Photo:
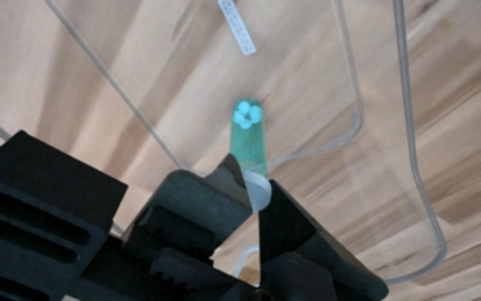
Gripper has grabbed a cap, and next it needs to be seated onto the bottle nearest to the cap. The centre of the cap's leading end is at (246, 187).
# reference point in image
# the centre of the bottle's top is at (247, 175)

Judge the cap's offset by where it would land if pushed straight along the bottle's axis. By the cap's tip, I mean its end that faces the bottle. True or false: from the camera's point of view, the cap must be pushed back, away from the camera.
True
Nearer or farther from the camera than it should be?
nearer
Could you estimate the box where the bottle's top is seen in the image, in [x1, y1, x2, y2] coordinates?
[227, 160, 268, 188]
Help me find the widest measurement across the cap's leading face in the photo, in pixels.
50
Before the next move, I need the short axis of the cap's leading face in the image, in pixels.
32
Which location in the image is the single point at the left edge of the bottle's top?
(227, 175)
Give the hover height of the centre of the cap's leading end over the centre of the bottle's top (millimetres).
11.2
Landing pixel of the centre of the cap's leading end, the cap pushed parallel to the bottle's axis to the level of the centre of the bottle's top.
(246, 171)
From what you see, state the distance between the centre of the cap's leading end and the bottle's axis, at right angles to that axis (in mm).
2.7
